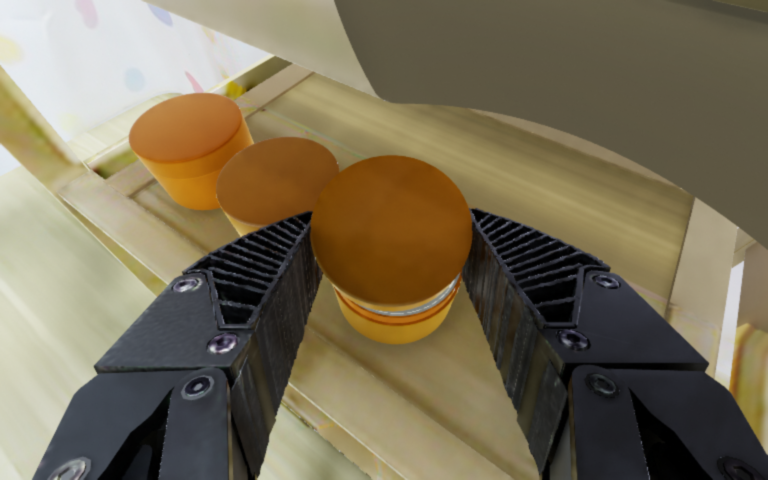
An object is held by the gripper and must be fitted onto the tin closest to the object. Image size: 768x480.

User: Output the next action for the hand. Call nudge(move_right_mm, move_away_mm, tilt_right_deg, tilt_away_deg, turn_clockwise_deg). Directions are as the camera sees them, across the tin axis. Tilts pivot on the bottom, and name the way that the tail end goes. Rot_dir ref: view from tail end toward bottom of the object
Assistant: nudge(2.1, 0.1, 0, 15, 0)
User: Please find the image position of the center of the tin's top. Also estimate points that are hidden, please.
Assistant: (396, 253)
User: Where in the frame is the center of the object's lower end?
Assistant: (390, 236)
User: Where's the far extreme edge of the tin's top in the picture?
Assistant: (397, 201)
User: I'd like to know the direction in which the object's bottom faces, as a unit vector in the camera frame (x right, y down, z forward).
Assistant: [0.02, 0.33, 0.94]
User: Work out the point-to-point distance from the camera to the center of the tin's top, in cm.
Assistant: 12.7 cm
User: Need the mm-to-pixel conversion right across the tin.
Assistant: 2.7
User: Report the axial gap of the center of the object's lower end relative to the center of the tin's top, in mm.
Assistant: 11 mm
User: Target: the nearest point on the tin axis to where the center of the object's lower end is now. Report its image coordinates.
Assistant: (396, 236)
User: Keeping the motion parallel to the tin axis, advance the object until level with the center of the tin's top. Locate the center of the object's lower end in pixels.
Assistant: (390, 253)
